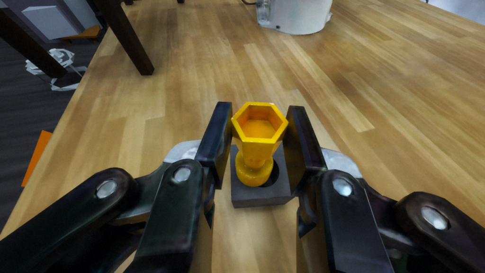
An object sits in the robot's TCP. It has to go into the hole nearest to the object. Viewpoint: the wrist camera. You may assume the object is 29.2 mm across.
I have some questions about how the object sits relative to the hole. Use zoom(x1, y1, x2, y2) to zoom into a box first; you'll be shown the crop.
zoom(190, 80, 310, 200)
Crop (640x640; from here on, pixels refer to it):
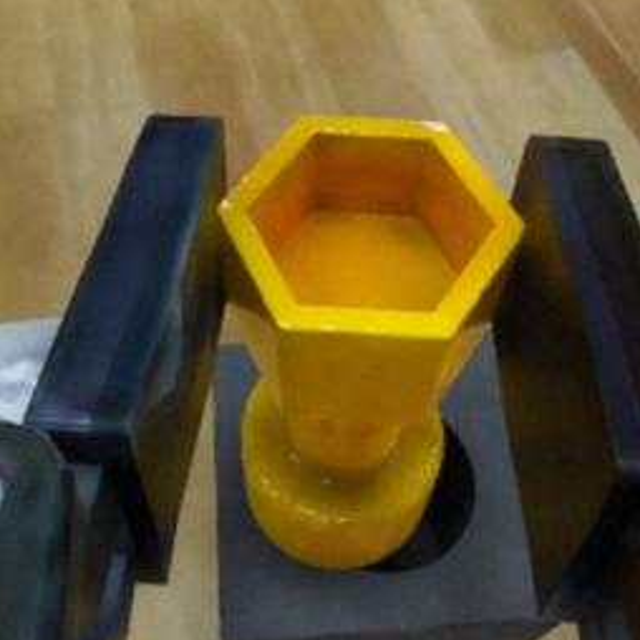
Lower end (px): (335, 479)
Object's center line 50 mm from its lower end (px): (357, 313)
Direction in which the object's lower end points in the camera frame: [0.01, 0.55, 0.84]
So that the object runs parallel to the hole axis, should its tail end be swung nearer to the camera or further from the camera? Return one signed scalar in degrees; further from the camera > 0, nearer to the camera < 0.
0
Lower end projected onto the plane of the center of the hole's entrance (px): (335, 479)
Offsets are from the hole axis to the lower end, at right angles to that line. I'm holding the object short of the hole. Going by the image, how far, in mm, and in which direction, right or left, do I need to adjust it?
7.2 mm, right
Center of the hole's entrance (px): (381, 477)
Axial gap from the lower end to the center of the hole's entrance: 0.3 mm
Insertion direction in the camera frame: [0.01, 0.54, 0.84]
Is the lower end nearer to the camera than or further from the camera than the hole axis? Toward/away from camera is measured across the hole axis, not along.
Nearer
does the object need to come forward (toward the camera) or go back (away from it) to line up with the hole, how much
back, 2.2 mm
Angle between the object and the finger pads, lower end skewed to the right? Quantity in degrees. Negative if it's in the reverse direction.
0
